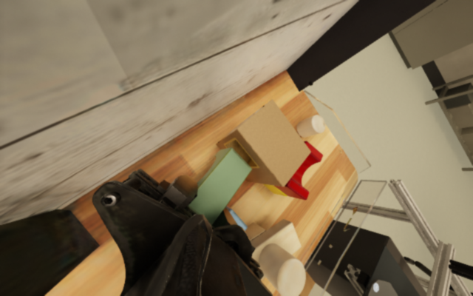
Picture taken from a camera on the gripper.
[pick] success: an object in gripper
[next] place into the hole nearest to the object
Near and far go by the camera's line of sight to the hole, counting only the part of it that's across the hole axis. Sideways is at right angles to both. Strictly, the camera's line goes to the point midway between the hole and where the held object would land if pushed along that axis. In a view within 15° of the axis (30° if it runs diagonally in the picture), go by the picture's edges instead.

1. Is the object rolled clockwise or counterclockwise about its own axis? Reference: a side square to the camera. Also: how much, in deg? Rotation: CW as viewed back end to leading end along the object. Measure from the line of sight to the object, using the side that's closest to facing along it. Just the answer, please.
clockwise, 20°
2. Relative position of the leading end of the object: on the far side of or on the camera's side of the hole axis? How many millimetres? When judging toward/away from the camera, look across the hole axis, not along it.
Can't tell exactly from this view: somewhere between 5 mm to the camera's side and 8 mm to the far side. I'd look again from closer, or from another side.
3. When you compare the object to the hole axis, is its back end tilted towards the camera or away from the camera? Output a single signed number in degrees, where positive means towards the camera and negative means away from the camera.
0
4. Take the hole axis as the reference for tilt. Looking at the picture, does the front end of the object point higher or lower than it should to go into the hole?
higher
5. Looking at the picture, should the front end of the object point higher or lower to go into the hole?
lower
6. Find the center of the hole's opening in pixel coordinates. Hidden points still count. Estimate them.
[240, 155]
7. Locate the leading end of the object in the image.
[235, 158]
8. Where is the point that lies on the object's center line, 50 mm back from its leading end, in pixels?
[202, 200]
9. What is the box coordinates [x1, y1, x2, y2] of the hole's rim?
[225, 139, 257, 167]
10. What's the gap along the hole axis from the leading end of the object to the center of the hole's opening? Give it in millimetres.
7 mm
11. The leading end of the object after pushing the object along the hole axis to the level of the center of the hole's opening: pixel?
[240, 154]
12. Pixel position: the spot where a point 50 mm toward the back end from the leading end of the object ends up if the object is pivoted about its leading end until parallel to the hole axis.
[196, 195]
